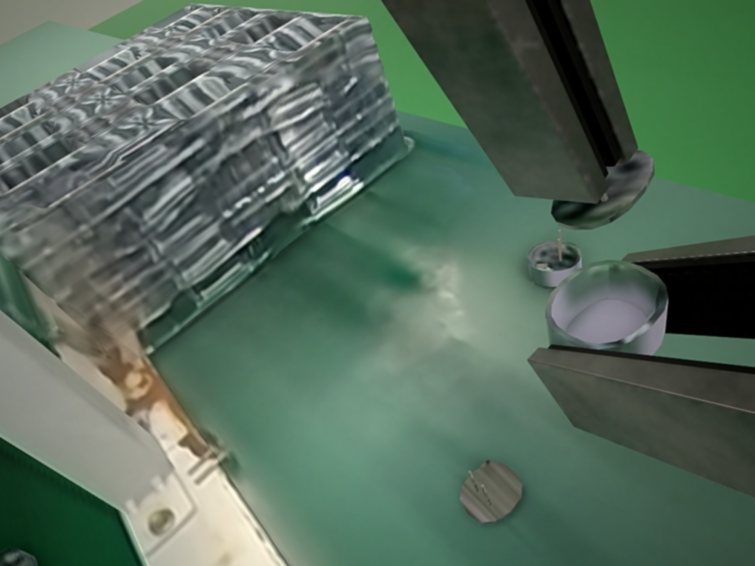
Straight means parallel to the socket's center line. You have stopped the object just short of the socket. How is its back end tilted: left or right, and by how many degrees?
Left, 18.6°
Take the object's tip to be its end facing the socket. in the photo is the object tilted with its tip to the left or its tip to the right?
right
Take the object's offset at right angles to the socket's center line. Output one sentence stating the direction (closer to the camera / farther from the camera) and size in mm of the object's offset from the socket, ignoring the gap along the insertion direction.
The object is 16 mm farther from the camera.
